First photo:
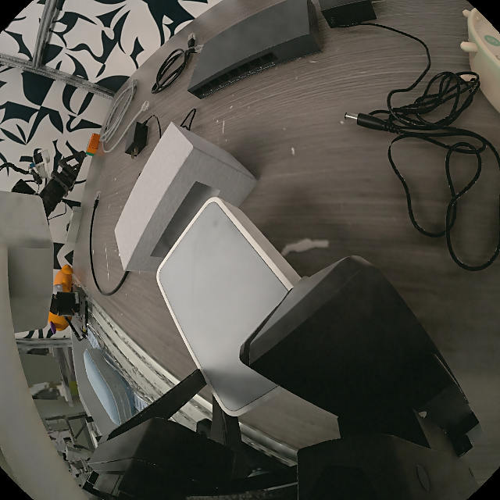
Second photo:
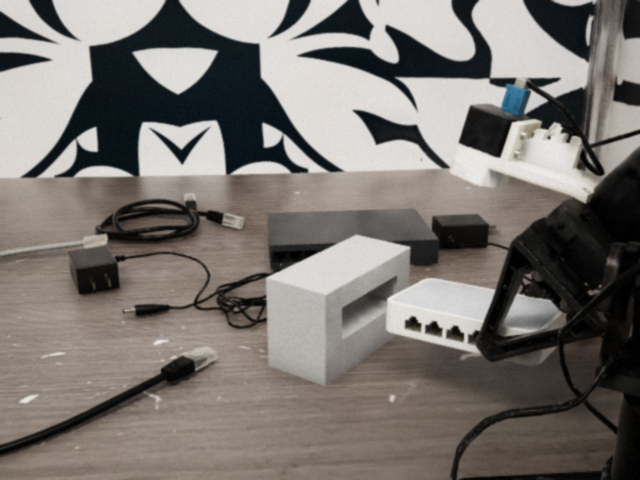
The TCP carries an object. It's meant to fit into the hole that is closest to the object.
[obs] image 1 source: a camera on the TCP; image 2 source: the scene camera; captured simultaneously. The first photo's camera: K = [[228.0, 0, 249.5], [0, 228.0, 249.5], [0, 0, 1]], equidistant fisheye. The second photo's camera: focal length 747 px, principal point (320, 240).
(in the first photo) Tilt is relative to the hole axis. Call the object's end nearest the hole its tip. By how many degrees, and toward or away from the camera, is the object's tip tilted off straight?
3 degrees, away from the camera.
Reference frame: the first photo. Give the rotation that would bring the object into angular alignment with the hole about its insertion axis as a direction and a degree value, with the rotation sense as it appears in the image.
anticlockwise 6 deg
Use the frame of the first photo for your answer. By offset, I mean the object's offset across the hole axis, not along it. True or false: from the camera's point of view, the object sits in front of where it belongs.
True
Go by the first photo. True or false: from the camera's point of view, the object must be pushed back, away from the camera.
True
